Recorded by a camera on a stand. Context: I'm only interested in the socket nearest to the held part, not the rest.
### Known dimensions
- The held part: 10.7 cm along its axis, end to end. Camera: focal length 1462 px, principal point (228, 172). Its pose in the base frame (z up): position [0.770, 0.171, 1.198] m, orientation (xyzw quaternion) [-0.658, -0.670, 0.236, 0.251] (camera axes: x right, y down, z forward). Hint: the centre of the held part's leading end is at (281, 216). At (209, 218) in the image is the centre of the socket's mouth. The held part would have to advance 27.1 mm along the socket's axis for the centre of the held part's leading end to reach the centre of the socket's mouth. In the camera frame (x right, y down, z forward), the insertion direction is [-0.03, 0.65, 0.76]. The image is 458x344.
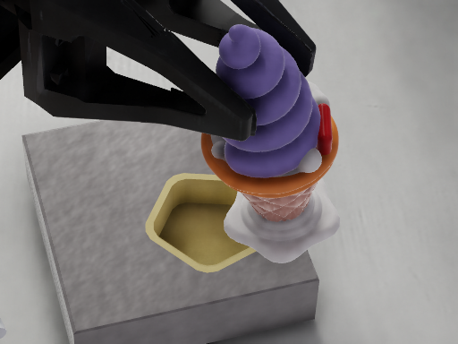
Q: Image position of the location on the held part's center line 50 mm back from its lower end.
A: (270, 124)
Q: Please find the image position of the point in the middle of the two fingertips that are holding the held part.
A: (280, 93)
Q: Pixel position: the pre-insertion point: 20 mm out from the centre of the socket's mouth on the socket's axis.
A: (210, 186)
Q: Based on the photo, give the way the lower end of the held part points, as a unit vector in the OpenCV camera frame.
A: [0.11, 0.65, 0.76]
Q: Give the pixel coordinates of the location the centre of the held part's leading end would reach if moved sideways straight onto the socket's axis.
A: (210, 173)
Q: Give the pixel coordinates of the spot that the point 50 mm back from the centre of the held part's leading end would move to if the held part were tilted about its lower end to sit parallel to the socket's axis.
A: (289, 125)
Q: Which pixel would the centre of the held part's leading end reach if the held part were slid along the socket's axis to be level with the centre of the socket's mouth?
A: (278, 260)
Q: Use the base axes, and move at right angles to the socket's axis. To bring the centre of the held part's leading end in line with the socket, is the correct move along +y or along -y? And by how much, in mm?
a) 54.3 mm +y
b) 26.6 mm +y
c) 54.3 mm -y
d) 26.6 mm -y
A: d
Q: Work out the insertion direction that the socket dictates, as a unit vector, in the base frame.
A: [0.00, 0.00, -1.00]
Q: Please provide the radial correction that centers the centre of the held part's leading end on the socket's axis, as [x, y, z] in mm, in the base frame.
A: [-19.6, -26.6, 0.0]
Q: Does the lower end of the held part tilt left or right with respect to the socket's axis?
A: right
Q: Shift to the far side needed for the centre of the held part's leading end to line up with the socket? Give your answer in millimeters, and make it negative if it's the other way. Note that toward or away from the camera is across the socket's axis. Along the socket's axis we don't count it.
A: 18.5
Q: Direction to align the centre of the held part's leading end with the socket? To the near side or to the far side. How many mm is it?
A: far side, 18.5 mm
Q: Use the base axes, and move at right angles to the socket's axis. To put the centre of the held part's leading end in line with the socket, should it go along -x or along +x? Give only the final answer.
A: -x
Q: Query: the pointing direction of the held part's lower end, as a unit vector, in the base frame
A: [0.01, 0.13, -0.99]
